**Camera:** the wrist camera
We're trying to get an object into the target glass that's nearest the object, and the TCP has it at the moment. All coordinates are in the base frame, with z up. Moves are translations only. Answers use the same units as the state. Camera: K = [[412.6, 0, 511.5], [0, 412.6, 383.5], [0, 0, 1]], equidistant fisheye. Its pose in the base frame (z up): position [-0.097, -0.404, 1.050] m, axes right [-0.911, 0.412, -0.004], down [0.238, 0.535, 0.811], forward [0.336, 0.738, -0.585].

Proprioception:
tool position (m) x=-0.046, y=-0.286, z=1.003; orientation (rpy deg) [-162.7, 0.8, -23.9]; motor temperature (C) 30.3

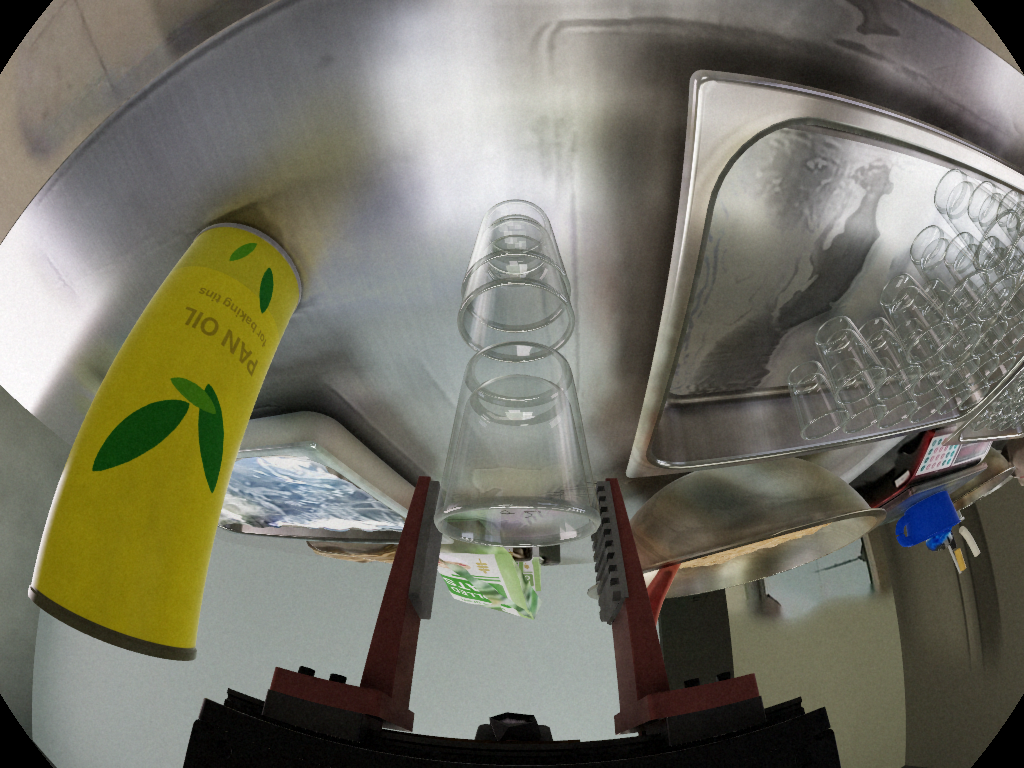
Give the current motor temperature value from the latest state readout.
30.3 C
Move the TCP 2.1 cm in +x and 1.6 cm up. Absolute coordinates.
x=-0.025, y=-0.286, z=1.019
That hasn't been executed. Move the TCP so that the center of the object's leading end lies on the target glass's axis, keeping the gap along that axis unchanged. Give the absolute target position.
x=-0.043, y=-0.280, z=1.003
